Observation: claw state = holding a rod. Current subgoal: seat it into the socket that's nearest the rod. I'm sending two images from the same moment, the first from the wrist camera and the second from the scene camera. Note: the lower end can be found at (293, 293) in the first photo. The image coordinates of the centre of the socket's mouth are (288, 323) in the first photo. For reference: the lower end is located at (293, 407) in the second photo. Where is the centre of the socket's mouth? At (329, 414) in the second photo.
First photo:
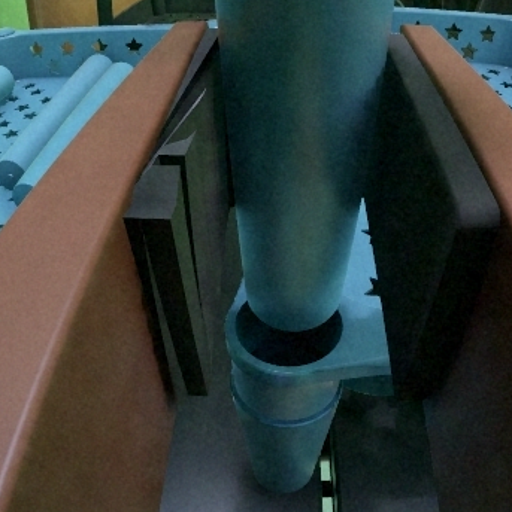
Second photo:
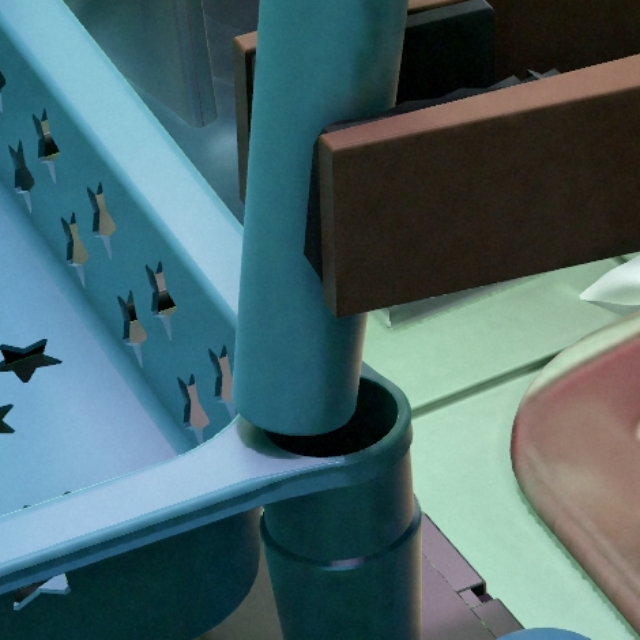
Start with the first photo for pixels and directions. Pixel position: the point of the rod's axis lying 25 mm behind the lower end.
(297, 201)
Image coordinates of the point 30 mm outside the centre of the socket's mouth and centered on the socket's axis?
(293, 187)
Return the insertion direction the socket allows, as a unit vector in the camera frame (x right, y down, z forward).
[0.00, 0.89, 0.47]
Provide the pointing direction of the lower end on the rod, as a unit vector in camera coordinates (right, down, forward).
[0.01, 0.78, 0.62]
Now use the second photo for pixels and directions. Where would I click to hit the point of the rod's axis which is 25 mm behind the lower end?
(308, 254)
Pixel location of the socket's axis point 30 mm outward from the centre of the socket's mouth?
(311, 239)
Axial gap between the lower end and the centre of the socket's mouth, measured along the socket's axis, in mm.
2.7 mm
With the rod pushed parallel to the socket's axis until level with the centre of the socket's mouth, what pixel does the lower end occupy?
(294, 422)
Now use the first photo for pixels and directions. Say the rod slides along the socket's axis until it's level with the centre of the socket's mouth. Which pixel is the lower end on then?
(293, 303)
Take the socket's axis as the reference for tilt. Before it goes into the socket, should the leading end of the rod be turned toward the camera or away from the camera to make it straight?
toward
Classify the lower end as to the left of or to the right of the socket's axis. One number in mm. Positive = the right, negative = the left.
+0.7
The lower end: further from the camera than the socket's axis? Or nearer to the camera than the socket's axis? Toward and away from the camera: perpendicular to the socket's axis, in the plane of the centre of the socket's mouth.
Further
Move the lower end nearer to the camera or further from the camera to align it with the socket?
Nearer
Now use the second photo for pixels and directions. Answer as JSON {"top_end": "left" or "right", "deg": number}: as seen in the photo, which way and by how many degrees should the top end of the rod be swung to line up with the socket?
{"top_end": "left", "deg": 10}
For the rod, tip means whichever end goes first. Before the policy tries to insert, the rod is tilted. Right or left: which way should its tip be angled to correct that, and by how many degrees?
Right, 10 degrees
